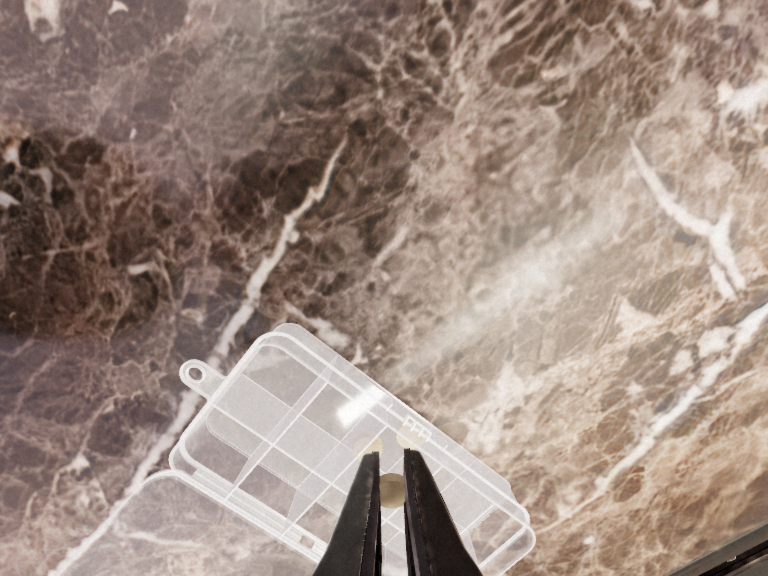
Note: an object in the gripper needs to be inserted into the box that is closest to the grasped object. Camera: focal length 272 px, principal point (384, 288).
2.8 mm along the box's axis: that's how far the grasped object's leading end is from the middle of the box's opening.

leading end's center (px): (391, 482)
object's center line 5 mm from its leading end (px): (391, 497)
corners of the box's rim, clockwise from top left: (387, 426), (441, 465), (385, 519), (332, 484)
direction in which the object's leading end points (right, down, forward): [0.00, -0.29, 0.96]
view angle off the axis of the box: 46°
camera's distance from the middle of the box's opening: 11.5 cm
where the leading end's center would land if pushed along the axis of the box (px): (391, 474)
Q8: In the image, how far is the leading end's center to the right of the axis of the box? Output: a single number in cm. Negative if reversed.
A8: 0.2
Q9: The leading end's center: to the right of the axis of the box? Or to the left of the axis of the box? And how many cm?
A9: 0.2 cm right
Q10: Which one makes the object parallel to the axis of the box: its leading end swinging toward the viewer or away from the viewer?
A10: away
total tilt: 5°
